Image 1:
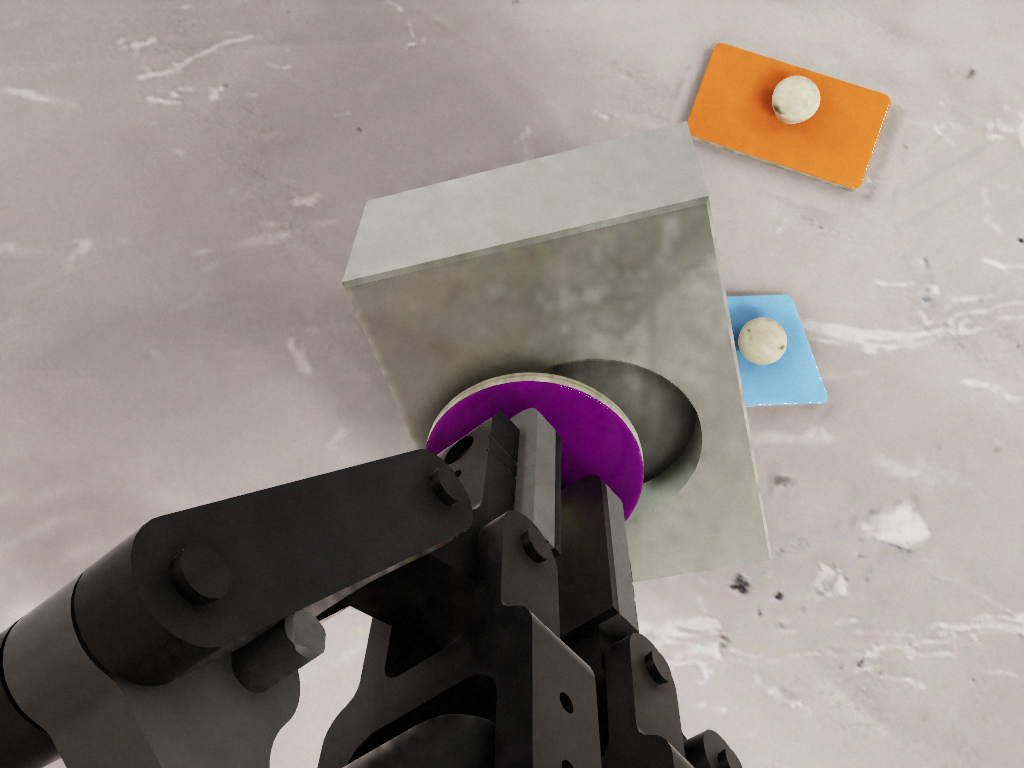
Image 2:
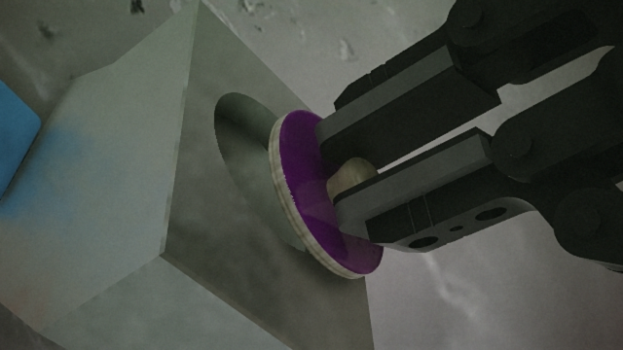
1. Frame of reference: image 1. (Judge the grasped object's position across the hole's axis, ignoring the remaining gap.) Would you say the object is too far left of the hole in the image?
Yes
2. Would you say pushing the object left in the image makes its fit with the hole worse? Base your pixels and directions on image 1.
Yes
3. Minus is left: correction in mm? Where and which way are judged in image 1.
11.4 mm
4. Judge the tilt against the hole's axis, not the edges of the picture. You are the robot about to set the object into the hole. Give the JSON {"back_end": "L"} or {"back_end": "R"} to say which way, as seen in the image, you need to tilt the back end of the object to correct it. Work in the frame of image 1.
{"back_end": "R"}
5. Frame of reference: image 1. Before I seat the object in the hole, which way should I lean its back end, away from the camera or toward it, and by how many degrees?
Away from the camera, by 6 degrees.
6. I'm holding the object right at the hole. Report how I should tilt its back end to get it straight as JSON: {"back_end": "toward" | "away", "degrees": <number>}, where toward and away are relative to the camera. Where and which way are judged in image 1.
{"back_end": "away", "degrees": 6}
